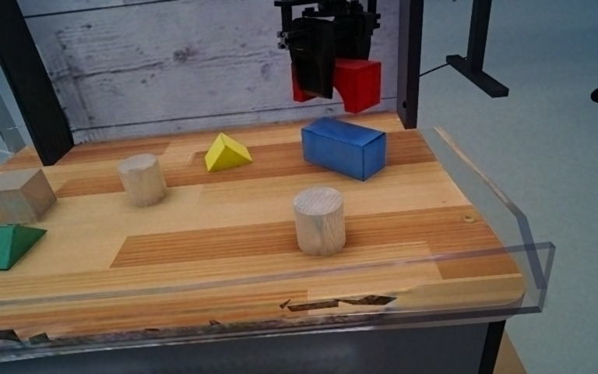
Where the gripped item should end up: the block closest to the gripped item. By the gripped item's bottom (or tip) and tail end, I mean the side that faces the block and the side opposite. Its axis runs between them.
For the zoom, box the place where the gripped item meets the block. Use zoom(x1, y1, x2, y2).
zoom(270, 30, 450, 210)
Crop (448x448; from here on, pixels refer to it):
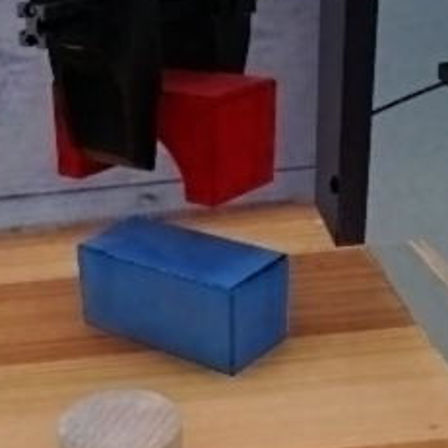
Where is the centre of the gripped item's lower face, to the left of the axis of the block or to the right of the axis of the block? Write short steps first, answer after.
Bottom at (162, 178), block at (178, 248)
Gap along the axis ≈ 19.4 mm
Pushed straight on, it lands at (165, 238)
Its miss has a component of 12.3 px to the left
Scale that way ≈ 3.28 px/mm
Offset = 12.3 / 3.28 = 3.8 mm
Answer: Left
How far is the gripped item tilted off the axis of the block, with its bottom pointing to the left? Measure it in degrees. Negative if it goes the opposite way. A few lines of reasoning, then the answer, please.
Bottom at (162, 178)
20 mm back along its center line: (160, 111)
If it were straight, that would be at (158, 112)
The difference has a component of 2.0 px to the right
At about 3.47 px/mm, that's 2.0 / 3.47 = 0.6 mm
Its tail end leans asin(0.6 / 20) = 2° that way, so its bottom points to the left
Answer: 2
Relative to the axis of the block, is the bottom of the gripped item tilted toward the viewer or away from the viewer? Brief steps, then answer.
Bottom at (162, 178)
20 mm back along its center line: (160, 111)
If it were straight, that would be at (158, 112)
The difference has a component of 1.2 px away from the viewer
At about 1.01 px/mm, that's 1.2 / 1.01 = 1.2 mm
Its tail end leans asin(1.2 / 20) = 3° that way, so its bottom points toward the viewer
Answer: Toward
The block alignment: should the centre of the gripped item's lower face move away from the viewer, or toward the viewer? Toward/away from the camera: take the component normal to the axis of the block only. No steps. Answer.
Toward
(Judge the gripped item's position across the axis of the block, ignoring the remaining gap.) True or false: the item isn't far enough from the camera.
False
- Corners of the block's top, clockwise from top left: (73, 244), (134, 213), (292, 252), (231, 291)
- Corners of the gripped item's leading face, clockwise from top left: (57, 175), (119, 153), (275, 181), (214, 208)
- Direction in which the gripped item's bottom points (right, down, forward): [0.07, 0.88, 0.47]
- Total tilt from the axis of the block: 4°
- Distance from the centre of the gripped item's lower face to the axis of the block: 9.3 mm
